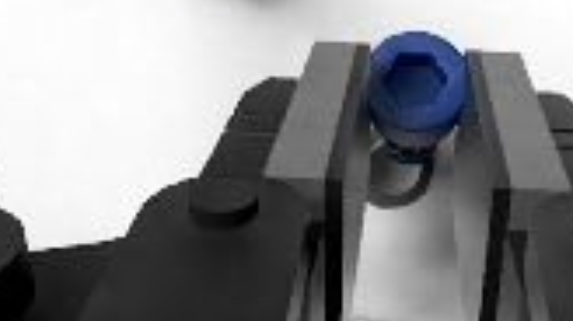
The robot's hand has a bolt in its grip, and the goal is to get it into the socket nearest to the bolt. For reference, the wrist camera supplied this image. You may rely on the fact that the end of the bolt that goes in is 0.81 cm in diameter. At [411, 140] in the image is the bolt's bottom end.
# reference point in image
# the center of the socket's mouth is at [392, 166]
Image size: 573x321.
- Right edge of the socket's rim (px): [421, 166]
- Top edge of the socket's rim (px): [392, 137]
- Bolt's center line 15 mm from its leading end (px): [413, 111]
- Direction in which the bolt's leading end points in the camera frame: [-0.07, 0.25, 0.97]
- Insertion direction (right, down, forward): [-0.06, 0.07, 1.00]
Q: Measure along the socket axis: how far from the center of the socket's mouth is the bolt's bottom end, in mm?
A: Hard to tell from nearly end-on: probably 0 to 9 mm. A look from the side would help.
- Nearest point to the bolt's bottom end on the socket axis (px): [392, 166]
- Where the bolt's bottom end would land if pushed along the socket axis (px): [410, 141]
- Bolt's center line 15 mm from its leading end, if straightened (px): [412, 131]
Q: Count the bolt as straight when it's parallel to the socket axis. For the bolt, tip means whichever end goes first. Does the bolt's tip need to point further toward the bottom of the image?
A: No
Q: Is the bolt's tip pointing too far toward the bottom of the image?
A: Yes
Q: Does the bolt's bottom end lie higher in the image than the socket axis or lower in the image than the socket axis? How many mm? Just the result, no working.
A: 4 mm higher
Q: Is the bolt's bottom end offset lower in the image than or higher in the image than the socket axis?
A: Higher
